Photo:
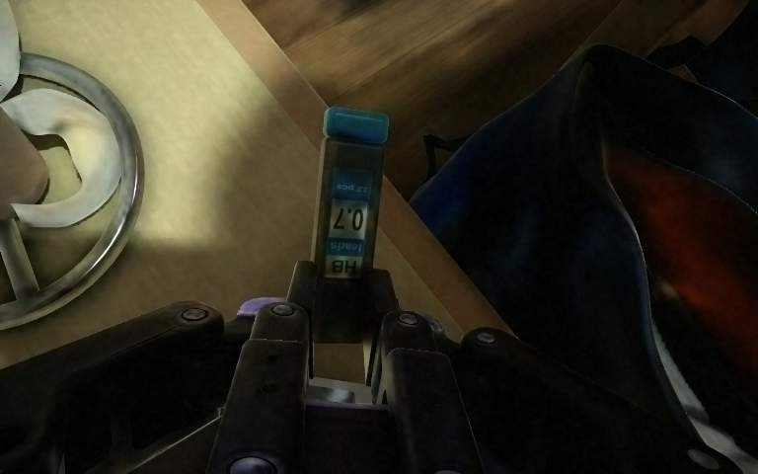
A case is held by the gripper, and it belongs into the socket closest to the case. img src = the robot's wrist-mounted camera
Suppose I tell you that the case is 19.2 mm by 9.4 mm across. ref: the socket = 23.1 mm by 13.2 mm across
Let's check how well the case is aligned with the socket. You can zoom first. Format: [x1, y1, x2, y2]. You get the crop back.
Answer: [140, 114, 500, 474]
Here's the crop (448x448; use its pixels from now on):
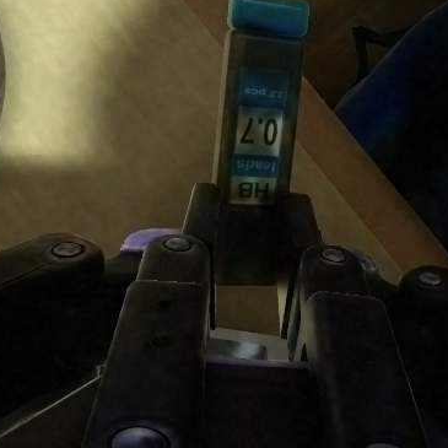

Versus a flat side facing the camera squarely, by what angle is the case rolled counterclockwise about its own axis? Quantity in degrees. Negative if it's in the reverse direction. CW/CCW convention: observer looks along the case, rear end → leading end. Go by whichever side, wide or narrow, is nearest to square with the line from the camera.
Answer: 14

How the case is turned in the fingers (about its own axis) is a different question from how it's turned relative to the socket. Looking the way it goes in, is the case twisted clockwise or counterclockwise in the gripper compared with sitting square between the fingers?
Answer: It's twisted counterclockwise in the gripper.

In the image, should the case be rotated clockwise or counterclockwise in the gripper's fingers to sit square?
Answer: clockwise

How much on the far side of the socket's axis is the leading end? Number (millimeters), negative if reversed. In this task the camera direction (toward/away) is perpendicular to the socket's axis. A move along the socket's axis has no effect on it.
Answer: 0

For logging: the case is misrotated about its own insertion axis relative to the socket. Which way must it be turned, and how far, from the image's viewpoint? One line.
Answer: clockwise 11 degrees

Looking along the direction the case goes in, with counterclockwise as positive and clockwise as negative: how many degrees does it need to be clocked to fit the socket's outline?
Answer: -11°

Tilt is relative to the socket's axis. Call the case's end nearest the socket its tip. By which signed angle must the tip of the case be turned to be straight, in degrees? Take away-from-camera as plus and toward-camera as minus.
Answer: -2°

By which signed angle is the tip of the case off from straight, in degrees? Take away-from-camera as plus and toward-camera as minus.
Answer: +2°

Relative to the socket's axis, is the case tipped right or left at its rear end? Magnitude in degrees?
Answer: Left, 5°

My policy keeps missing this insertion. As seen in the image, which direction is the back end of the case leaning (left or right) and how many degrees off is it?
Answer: Left, 5 degrees

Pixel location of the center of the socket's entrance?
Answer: (225, 350)

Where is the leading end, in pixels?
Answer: (240, 281)

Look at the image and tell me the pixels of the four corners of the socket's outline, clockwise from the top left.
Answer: (184, 333), (266, 345), (268, 367), (181, 355)

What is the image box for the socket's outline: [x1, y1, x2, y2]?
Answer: [181, 333, 268, 367]

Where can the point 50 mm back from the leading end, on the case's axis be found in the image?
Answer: (259, 94)

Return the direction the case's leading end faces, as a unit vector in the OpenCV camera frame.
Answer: [-0.11, 0.98, 0.15]

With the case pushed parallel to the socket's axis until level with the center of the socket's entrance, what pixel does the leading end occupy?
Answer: (227, 350)

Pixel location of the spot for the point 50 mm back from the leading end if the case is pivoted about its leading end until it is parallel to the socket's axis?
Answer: (276, 96)
